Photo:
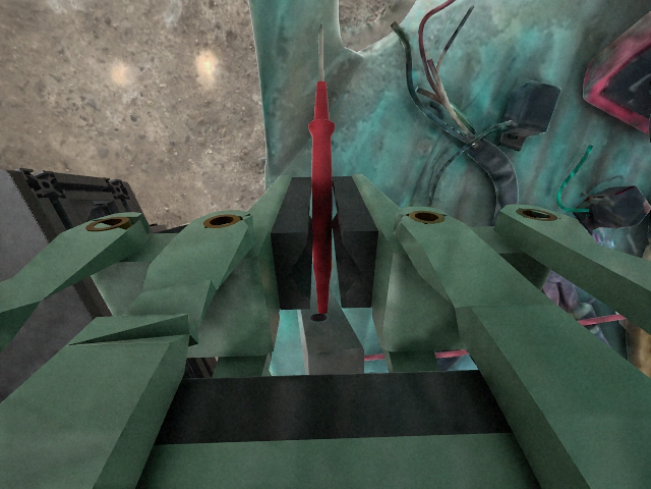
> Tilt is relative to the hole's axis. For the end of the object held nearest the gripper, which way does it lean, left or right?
right

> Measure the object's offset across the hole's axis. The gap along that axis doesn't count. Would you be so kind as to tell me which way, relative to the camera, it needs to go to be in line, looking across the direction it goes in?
Away from the camera

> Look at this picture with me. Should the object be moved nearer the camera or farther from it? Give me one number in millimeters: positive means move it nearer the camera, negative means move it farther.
-5.4 mm

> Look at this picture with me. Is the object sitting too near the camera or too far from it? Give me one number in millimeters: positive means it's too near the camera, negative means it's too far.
+5.4 mm

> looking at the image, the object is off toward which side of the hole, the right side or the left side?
the right side

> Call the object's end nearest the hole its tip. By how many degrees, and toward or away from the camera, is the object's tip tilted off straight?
7.0 degrees, toward the camera.

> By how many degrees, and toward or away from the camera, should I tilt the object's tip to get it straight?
7.0 degrees, away from the camera.

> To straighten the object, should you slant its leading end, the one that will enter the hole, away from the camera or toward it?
away
